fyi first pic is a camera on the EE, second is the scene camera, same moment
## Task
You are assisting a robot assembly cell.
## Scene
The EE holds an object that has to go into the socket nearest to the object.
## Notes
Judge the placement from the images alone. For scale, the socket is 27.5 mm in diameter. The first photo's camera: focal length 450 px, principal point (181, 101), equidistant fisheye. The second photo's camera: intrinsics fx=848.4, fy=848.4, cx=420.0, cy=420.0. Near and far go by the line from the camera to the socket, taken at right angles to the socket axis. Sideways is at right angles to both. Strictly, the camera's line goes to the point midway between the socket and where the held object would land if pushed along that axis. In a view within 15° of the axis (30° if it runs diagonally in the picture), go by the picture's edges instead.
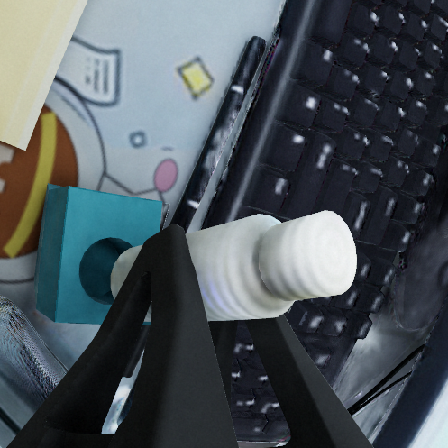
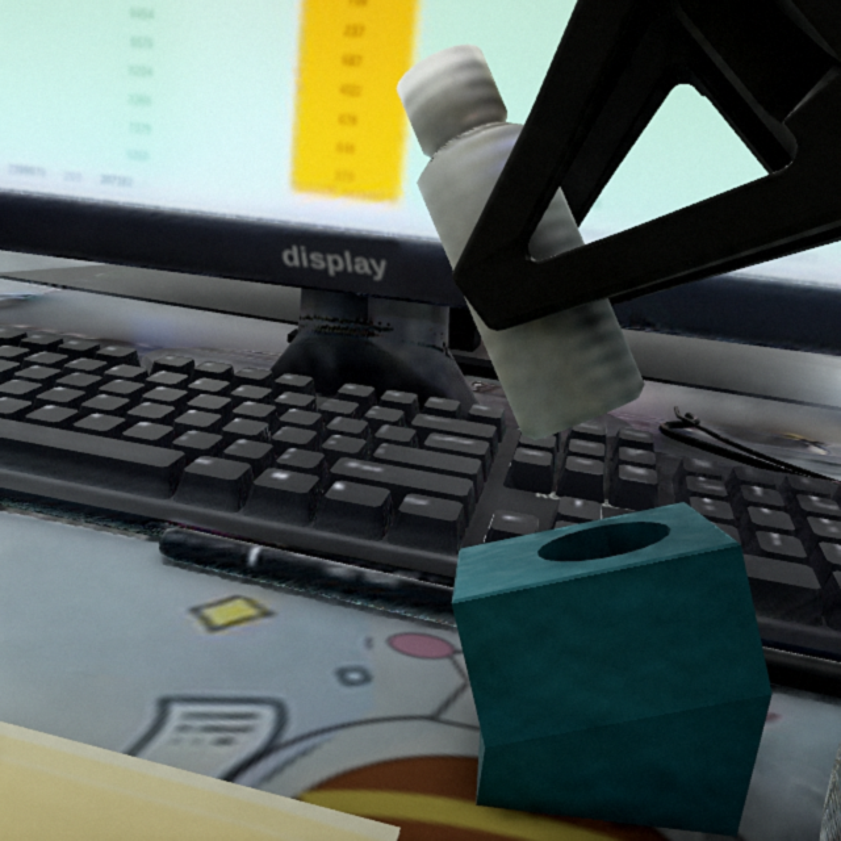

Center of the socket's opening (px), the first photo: (111, 271)
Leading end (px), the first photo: (141, 283)
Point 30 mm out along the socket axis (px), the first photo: (147, 279)
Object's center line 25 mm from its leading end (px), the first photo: (185, 278)
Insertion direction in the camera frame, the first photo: [-0.54, 0.24, 0.81]
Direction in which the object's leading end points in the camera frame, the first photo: [-0.60, 0.38, 0.70]
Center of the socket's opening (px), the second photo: (602, 540)
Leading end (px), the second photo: (586, 418)
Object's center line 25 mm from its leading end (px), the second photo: (539, 307)
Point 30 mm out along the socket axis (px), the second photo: (572, 400)
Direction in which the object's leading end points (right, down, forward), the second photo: [0.38, 0.92, -0.03]
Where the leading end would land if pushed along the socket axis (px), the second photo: (612, 538)
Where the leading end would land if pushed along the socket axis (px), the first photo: (111, 276)

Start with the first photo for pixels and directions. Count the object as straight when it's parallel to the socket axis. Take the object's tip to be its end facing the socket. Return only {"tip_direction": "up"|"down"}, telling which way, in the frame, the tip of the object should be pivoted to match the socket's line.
{"tip_direction": "up"}

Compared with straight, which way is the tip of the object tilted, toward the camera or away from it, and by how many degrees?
Toward the camera, 3°

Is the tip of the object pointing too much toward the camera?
Yes
